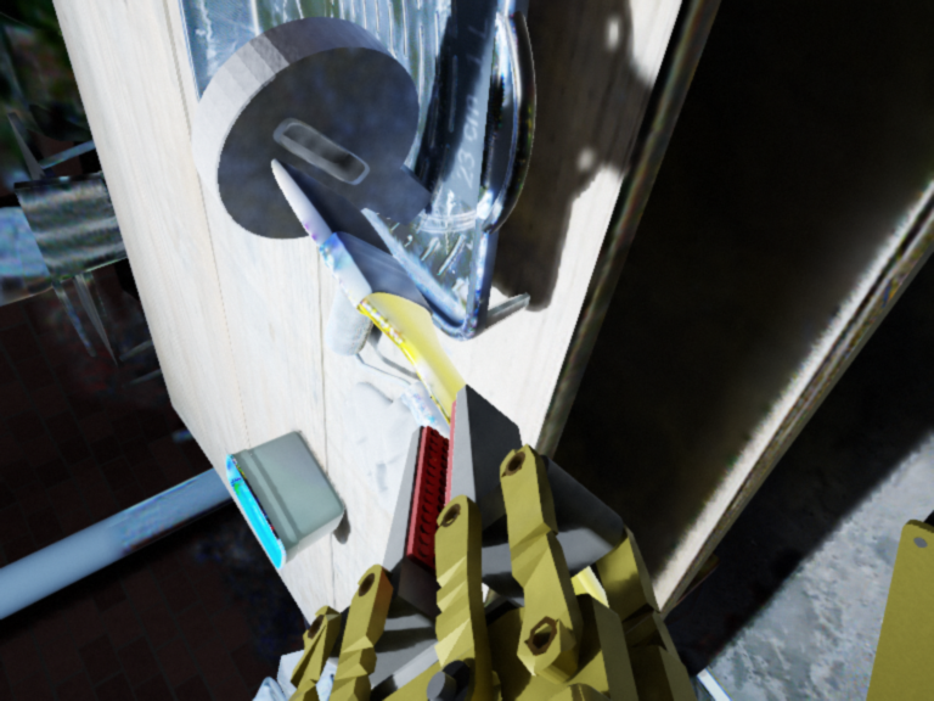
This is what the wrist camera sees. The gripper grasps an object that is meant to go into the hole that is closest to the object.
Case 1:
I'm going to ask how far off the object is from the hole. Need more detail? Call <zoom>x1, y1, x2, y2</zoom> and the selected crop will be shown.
<zoom>30, 90, 490, 550</zoom>
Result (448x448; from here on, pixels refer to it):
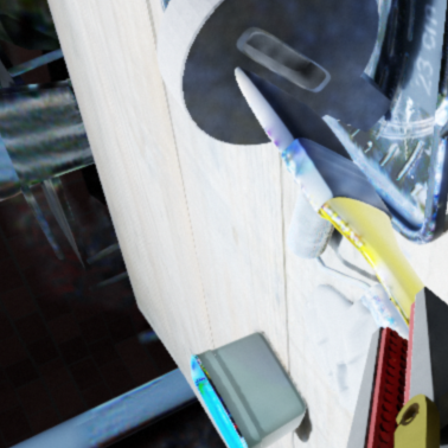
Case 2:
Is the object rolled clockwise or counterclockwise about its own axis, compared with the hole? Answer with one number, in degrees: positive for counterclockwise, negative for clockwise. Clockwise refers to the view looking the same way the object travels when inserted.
-2
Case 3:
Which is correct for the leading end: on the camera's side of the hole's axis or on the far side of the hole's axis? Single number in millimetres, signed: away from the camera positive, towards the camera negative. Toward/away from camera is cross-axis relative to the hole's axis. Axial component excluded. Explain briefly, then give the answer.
Leading end at x=275, y=91, hole at x=287, y=62
Gap along the axis ≈ 14.8 mm
Pushed straight in, it lands at x=257, y=68
Its miss has a component of 14.3 px towards the camera
Scale that way ≈ 1.66 px/mm
Offset = 14.3 / 1.66 = 8.6 mm
=> -8.6
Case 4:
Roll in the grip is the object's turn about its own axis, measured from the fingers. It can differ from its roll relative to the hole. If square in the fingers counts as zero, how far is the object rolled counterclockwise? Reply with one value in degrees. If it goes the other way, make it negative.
-7
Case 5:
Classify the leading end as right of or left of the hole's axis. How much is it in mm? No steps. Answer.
left, 11.4 mm
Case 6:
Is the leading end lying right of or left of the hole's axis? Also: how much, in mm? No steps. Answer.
left, 11.4 mm
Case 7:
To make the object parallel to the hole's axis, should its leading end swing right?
no
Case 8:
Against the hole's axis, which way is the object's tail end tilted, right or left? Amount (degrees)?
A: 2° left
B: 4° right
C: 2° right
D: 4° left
D
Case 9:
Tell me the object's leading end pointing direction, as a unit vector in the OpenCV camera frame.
[-0.53, -0.77, 0.35]
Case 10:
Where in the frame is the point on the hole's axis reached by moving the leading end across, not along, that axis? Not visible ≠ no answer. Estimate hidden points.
x=305, y=84
